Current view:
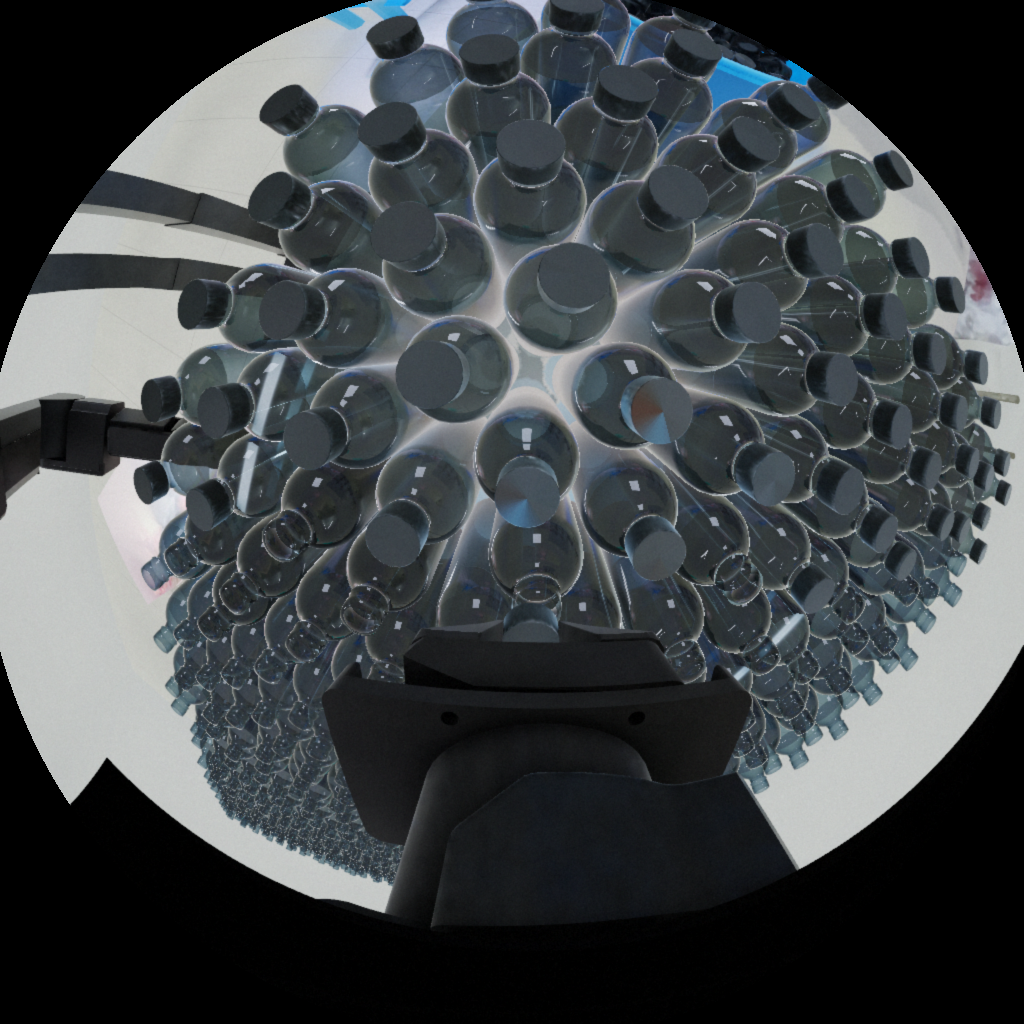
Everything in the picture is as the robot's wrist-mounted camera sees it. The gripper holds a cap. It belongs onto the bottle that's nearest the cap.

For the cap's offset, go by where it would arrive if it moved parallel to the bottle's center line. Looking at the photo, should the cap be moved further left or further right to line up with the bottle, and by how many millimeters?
Further right, 4 mm
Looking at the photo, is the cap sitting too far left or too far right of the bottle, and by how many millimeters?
Too far left, 4 mm
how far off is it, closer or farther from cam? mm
farther, 4 mm
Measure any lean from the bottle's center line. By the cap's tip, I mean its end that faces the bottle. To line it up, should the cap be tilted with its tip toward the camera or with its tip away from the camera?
Tilt it 7° with its tip toward the camera.
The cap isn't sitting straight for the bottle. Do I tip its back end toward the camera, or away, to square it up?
Away
